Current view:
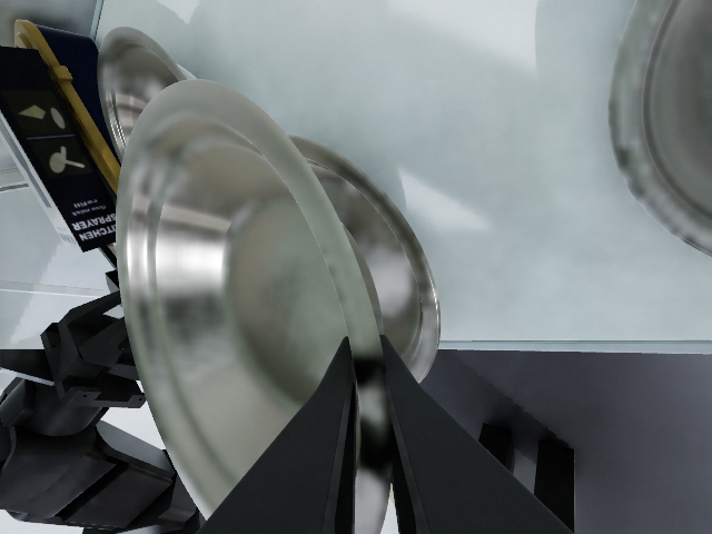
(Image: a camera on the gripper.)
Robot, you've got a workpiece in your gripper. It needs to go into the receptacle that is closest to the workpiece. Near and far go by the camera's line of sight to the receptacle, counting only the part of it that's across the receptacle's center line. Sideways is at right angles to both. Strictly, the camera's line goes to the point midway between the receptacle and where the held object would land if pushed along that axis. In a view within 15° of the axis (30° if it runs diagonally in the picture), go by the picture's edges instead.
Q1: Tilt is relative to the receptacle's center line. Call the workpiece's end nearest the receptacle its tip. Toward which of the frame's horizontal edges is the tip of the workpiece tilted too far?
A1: Toward the bottom edge
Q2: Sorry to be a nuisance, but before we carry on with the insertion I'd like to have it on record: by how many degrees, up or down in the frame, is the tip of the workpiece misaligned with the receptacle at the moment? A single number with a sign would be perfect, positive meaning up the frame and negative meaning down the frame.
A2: -16°
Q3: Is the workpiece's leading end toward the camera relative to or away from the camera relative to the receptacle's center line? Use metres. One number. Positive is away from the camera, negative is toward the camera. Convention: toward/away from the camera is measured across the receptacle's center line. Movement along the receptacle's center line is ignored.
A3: -0.0299
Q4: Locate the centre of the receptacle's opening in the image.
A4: (299, 289)
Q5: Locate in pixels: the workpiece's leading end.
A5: (289, 309)
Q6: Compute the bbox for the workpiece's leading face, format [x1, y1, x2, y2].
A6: [232, 199, 379, 413]
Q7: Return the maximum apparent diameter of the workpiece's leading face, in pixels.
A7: 220 px
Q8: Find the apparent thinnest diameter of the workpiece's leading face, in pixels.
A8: 139 px
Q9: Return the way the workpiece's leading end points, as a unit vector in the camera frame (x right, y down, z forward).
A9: [0.61, -0.14, 0.78]
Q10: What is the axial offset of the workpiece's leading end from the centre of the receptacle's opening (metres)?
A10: 0.0371 m
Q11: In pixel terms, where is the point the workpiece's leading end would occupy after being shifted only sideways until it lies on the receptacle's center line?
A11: (267, 312)
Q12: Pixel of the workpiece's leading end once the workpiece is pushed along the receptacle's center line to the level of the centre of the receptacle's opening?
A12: (322, 285)
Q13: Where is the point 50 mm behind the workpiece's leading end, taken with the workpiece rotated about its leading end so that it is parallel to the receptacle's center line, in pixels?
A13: (230, 353)
